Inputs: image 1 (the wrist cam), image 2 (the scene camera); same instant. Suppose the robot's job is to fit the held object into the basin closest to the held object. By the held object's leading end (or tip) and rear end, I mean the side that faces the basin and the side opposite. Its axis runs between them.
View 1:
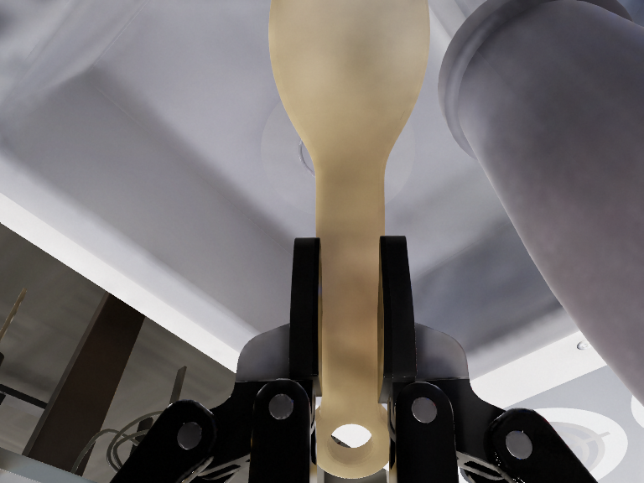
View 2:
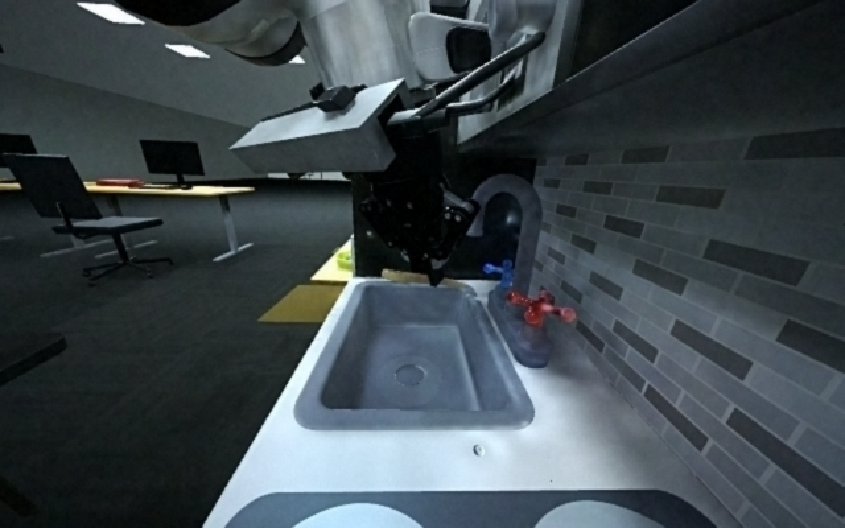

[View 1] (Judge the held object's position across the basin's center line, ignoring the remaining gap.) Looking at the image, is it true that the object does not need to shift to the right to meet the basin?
Yes
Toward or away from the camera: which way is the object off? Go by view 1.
Toward the camera
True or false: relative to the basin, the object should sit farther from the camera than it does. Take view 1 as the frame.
True
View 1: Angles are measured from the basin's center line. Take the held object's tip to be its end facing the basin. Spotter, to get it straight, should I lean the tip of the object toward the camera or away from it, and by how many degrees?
Toward the camera, 21°
